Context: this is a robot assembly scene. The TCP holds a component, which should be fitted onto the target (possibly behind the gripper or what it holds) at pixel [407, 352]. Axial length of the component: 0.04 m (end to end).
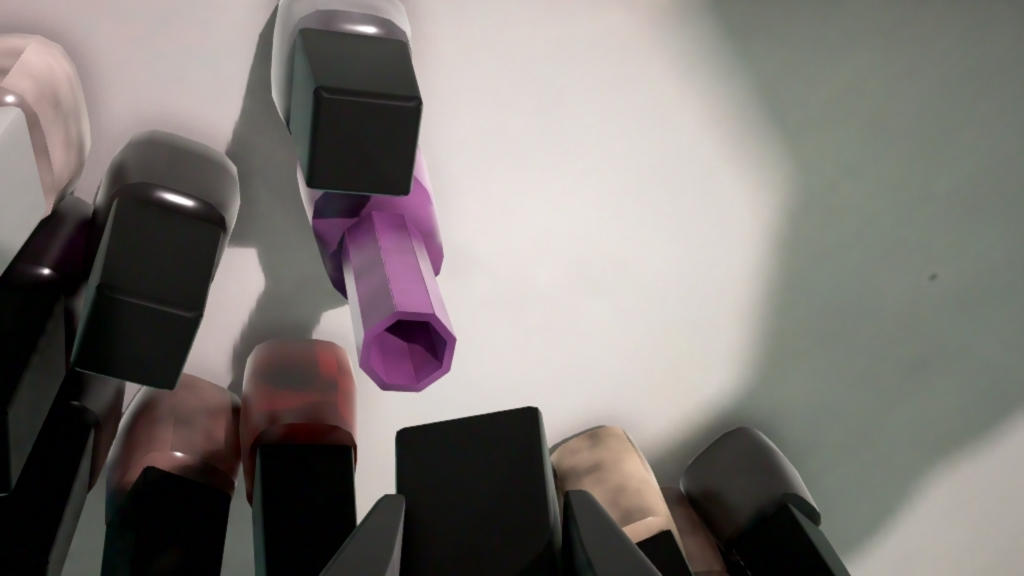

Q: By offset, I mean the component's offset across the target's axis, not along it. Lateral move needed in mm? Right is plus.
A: -5 mm
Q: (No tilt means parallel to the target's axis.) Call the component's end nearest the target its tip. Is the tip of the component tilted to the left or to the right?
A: The tip is tilted to the right.
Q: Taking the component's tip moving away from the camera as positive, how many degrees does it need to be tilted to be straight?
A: -3°
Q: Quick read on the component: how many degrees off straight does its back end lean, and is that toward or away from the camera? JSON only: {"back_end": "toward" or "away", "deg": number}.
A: {"back_end": "toward", "deg": 3}
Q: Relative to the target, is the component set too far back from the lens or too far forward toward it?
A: Too far back from the lens, 8 mm.
